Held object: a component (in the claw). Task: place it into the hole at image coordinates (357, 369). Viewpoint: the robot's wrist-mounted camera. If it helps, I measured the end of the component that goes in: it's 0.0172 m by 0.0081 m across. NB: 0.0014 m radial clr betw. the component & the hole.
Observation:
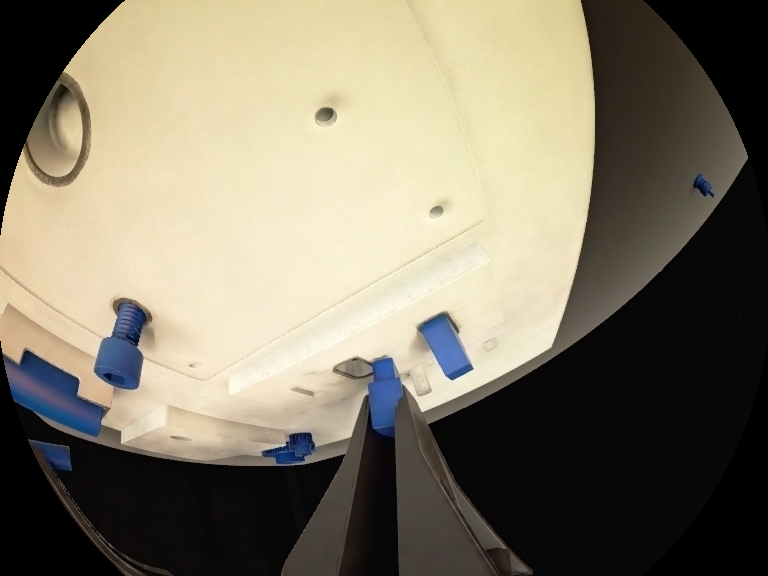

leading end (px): [386, 368]
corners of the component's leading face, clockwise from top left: [370, 361], [392, 357], [399, 375], [381, 379]
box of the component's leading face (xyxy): [370, 357, 399, 379]
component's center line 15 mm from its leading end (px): [391, 404]
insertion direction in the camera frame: [-0.26, -0.75, 0.61]
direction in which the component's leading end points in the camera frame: [-0.13, -0.72, 0.69]
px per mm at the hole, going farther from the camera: 0.9
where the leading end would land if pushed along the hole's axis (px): [384, 362]

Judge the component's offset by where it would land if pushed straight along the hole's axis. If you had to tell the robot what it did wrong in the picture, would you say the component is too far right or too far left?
I'd say it's too far right.

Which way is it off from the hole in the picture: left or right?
Right

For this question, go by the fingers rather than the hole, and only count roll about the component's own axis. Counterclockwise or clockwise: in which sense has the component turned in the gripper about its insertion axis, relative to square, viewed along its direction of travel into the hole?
Clockwise

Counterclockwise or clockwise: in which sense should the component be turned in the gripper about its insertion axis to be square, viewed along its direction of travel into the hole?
Counterclockwise

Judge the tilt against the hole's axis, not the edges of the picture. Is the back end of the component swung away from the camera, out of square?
No

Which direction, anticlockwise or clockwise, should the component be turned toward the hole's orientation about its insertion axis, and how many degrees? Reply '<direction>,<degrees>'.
anticlockwise,16

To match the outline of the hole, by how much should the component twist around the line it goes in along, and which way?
Anticlockwise, 16°.

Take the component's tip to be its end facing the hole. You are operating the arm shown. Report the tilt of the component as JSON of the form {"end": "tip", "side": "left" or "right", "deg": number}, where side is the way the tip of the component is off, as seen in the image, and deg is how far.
{"end": "tip", "side": "right", "deg": 7}

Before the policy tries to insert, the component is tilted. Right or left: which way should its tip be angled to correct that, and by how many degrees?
Left, 7 degrees

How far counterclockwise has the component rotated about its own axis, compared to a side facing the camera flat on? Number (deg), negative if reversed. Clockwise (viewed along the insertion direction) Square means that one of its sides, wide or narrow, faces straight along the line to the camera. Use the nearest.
9

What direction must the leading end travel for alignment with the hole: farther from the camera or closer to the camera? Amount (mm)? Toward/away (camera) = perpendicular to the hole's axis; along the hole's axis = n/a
0.7 mm farther
